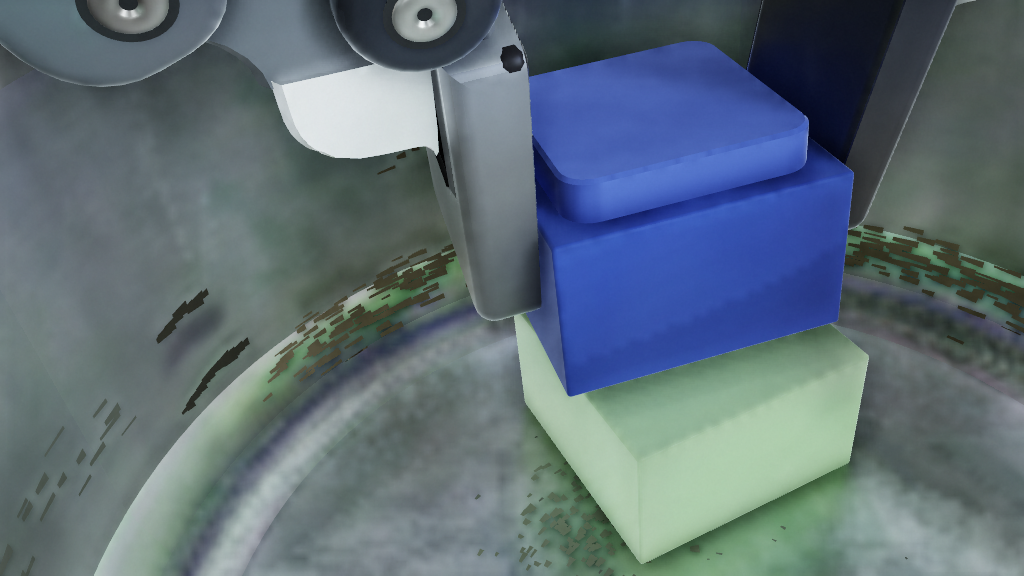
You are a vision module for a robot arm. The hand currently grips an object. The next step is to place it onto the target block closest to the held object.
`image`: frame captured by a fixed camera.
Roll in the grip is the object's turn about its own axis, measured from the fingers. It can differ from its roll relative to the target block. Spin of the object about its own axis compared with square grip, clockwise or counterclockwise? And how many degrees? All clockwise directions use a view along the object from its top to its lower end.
Counterclockwise, 1°
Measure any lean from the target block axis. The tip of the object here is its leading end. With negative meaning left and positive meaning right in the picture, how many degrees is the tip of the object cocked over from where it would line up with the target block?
2°
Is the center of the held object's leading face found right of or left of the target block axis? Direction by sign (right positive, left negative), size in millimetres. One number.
-4
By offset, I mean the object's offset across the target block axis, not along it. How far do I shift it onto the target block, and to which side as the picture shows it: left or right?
4 mm to the right
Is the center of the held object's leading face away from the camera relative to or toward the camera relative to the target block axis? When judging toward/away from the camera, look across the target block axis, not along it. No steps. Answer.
Away
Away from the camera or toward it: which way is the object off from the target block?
away
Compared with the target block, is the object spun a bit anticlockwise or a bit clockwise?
clockwise
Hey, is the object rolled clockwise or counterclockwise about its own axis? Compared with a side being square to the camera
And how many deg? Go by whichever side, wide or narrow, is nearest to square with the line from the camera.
Counterclockwise, 21°
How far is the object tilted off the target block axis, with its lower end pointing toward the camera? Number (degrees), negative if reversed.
4
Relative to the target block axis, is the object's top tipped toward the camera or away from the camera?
Away
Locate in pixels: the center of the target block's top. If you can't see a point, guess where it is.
[680, 326]
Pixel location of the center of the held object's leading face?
[650, 281]
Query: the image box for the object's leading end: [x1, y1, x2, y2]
[491, 191, 839, 399]
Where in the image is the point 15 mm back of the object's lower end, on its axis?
[646, 173]
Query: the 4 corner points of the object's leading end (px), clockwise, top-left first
[491, 247], [713, 191], [839, 322], [568, 399]
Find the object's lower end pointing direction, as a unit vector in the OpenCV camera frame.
[0.12, 0.81, 0.58]
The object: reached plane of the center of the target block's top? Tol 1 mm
No
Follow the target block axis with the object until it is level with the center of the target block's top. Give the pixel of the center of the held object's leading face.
[650, 321]
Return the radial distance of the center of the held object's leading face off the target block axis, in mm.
4 mm
